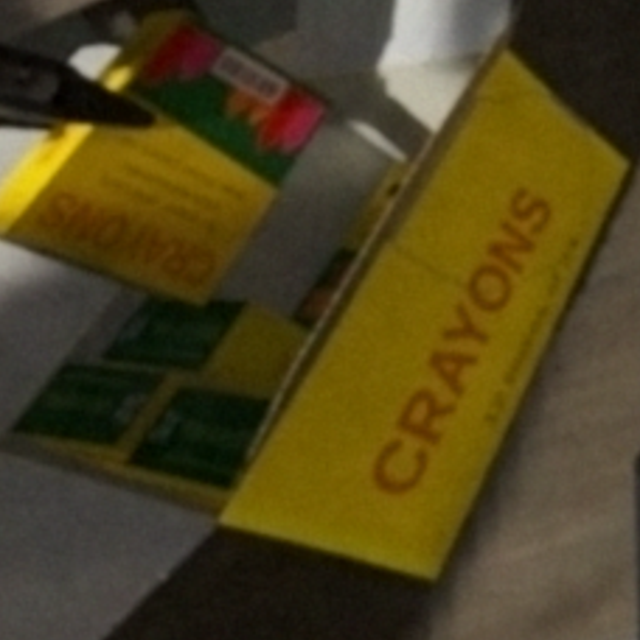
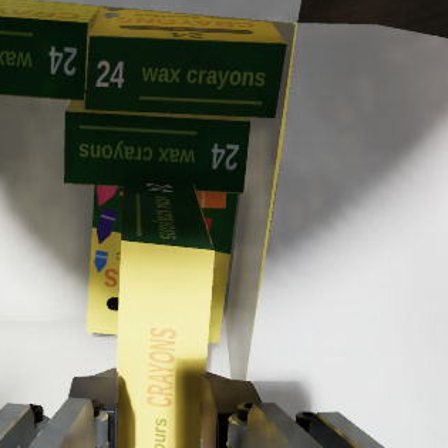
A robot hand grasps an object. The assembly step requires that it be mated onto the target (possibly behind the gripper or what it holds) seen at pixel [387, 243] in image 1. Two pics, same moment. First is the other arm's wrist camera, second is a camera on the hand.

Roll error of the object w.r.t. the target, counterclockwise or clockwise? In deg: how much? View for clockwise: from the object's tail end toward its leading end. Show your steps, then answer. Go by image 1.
Across its leading end, its midline runs from (182, 303) to (317, 100)
Matched to the target, that would run from (179, 303) to (320, 100)
So it's rolled about 2° counterclockwise
Answer: Counterclockwise, 2°
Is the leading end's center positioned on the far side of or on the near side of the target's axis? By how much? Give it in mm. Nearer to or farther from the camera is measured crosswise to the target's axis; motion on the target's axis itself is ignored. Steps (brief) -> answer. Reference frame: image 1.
Image 1: leading end at (255, 194), target at (387, 243)
Image 2: leading end at (153, 298), target at (160, 253)
Let g be the gap along the axis, d the offset away from image 1's camera, and s the offset downward in image 1
s ≈ 10.4 mm
In image 1 it looks 54.2 mm out along the axis: 0.84 g + 0.53 d - 0.01 s = 54.2
In image 2 it looks -2.7 mm across the axis (right is positive): 0.94 d + 0.35 s = -2.7
Solving: g = 68.9 mm, d = -6.7 mm
Answer: Near side, 6.7 mm
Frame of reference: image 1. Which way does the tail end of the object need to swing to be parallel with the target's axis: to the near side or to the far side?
Far side
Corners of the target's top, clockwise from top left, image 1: (396, 161), (486, 162), (376, 343), (280, 330)
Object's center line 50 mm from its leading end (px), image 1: (138, 135)
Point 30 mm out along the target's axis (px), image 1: (338, 213)
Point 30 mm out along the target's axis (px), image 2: (160, 281)
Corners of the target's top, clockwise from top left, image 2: (96, 154), (242, 166), (218, 343), (84, 331)
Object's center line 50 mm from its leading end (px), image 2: (150, 363)
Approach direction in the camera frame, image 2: [0.04, -0.34, 0.94]
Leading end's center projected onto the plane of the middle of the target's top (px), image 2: (154, 230)
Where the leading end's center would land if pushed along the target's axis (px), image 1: (378, 266)
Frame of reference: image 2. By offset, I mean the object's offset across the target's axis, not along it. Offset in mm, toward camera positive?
12.1 mm
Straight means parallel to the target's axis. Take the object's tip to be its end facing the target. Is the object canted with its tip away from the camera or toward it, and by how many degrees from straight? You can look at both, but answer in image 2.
Tip away from the camera, 3°
